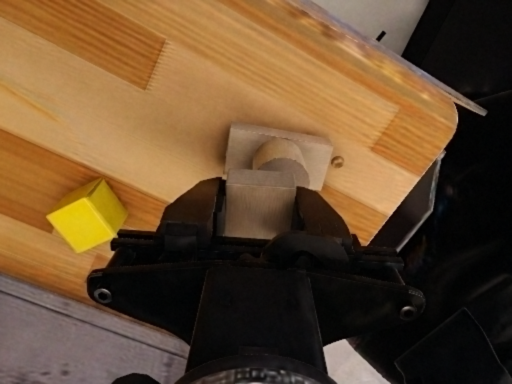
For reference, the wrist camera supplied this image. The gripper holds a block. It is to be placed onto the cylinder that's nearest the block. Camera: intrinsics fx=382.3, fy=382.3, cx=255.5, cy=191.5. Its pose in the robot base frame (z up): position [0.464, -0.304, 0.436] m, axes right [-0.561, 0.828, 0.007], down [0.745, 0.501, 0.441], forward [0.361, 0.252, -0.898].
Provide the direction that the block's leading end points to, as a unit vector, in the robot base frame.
[-0.09, -0.03, -1.00]

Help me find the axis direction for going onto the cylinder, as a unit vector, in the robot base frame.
[0.00, 0.00, -1.00]

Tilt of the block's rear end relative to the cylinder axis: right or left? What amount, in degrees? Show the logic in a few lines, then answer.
Leading end at (259, 198)
10 mm back along its center line: (258, 210)
If it were straight, that would be at (259, 208)
The difference has a component of 0.8 px left
At about 2.24 px/mm, that's 0.8 / 2.24 = 0.4 mm
Its rear end leans asin(0.4 / 10) = 2° that way, so its leading end points right
=> left, 2°

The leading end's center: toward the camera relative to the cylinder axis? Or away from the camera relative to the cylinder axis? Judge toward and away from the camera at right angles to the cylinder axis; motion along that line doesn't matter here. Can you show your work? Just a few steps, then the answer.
Leading end at (259, 198), cylinder at (281, 184)
Gap along the axis ≈ 18.1 mm
Pushed straight on, it lands at (258, 182)
Its miss has a component of 3.9 px toward the camera
Scale that way ≈ 1.77 px/mm
Offset = 3.9 / 1.77 = 2.2 mm
=> toward

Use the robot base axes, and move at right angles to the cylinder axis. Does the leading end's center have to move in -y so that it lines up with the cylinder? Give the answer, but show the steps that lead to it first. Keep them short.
Move right ≈ 11.6 mm, along [-0.64, 0.77, 0.00]
Move away from the camera ≈ 2.2 mm, along [0.77, 0.64, 0.00]
y: 11.6 × 0.77 + 2.2 × 0.64 = 10.3 mm
=> no

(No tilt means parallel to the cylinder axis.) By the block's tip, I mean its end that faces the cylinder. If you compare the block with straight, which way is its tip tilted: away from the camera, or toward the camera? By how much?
Toward the camera, 5 degrees

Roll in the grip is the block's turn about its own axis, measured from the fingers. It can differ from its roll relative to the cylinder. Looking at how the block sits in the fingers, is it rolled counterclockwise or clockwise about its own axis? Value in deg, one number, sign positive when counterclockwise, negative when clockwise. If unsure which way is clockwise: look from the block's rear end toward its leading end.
0
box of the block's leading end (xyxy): [226, 167, 294, 226]
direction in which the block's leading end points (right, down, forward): [0.02, -0.52, 0.85]
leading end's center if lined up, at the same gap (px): (283, 200)
